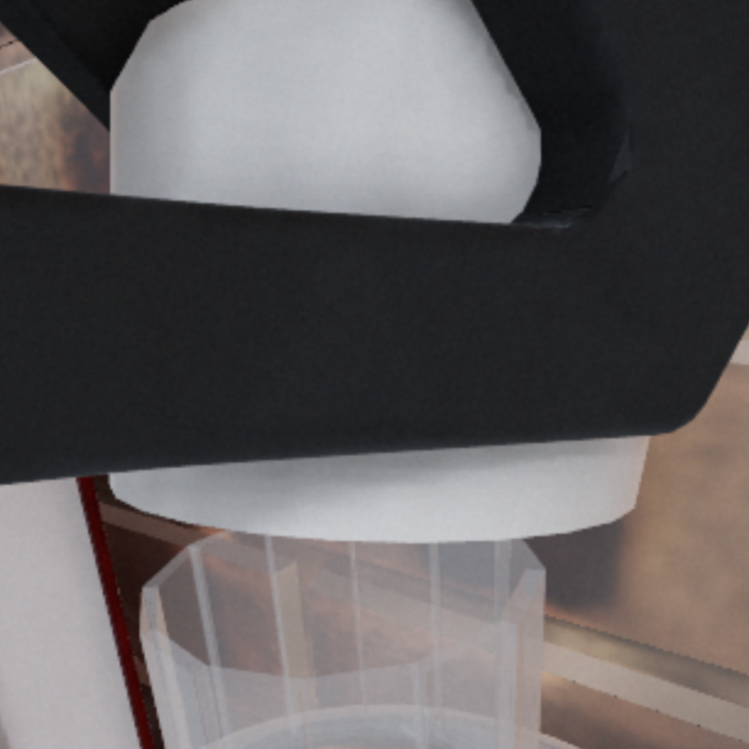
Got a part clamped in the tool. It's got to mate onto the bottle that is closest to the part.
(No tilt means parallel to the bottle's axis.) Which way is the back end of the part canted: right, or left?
It's canted right.

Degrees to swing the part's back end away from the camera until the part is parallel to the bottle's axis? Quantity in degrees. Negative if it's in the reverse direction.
-11

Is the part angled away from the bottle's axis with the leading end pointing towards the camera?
Yes

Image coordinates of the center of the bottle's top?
[327, 578]

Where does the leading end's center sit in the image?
[358, 484]

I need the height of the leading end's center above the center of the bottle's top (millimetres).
8.1 mm

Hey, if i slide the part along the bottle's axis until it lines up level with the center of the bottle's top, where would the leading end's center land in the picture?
[365, 578]

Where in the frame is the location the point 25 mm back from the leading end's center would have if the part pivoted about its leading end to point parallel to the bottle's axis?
[329, 108]
